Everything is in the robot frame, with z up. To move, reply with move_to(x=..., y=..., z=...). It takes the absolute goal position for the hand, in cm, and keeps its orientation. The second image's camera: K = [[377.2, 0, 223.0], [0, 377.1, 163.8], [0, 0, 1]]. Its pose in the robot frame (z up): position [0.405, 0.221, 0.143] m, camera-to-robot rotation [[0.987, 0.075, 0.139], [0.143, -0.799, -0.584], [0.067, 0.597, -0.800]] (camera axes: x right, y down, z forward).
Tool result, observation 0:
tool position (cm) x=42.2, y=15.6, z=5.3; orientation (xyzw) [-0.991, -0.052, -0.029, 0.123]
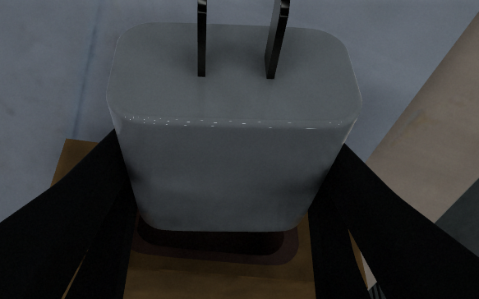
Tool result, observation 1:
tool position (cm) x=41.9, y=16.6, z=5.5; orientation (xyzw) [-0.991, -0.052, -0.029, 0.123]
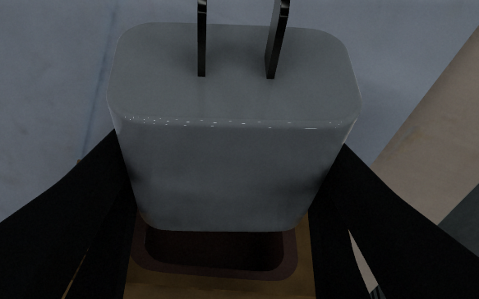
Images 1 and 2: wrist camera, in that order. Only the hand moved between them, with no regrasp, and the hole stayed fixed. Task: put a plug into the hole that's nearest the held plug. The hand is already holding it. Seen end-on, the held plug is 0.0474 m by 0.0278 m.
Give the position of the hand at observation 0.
x=42.2, y=15.6, z=5.3
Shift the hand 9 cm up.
move_to(x=41.9, y=16.6, z=14.5)
